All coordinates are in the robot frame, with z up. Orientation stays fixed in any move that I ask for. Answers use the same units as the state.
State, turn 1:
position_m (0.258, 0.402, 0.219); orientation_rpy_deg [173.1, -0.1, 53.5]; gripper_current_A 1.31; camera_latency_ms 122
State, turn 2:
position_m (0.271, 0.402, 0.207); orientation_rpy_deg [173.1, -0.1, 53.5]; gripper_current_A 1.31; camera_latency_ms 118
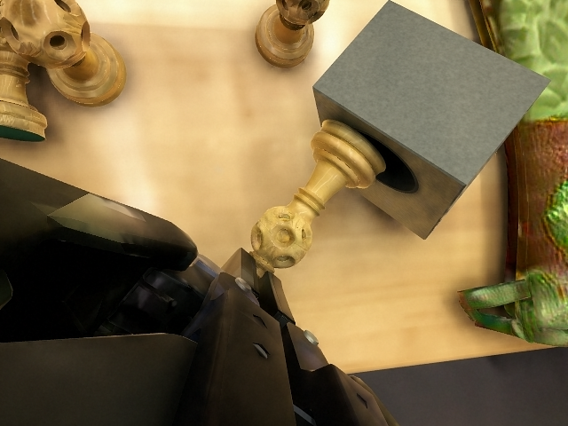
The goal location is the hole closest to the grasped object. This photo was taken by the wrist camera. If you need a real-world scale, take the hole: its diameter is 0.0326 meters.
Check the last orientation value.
[173.1, -0.1, 53.5]
